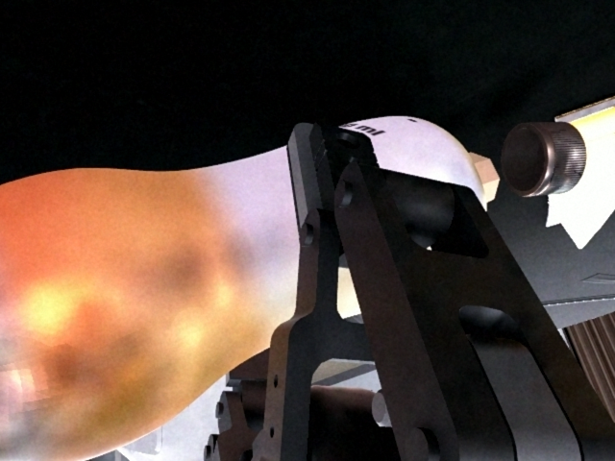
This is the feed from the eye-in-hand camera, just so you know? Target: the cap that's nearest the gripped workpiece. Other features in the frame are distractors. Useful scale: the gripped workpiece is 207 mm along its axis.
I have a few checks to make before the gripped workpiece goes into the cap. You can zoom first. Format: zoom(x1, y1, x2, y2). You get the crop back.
zoom(410, 100, 560, 250)
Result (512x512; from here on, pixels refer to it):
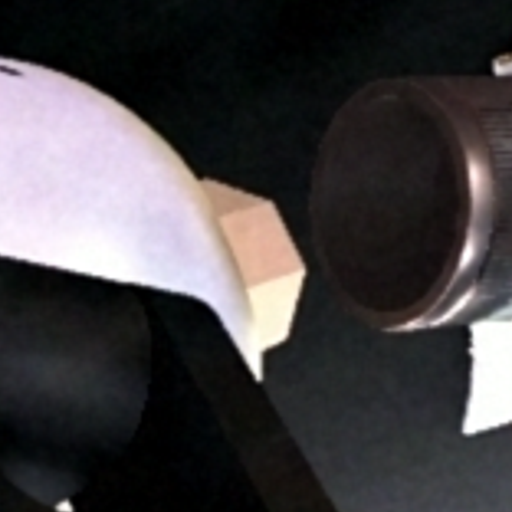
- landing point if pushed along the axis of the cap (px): (292, 269)
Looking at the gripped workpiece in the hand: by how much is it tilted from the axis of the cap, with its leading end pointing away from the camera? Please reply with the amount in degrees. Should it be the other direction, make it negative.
26
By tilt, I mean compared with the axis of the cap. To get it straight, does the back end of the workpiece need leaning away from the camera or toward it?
Away from the camera
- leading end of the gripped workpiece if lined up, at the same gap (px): (305, 208)
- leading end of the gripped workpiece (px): (217, 273)
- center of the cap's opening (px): (385, 205)
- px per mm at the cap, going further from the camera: 5.2
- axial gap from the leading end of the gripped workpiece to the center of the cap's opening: 11.2 mm
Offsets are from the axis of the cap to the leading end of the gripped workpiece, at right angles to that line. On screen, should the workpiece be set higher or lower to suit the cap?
higher
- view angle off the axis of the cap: 54 degrees
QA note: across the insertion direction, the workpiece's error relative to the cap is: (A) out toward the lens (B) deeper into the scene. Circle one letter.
B
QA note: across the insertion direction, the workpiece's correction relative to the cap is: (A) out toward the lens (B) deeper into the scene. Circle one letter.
A
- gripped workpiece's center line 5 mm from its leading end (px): (196, 280)
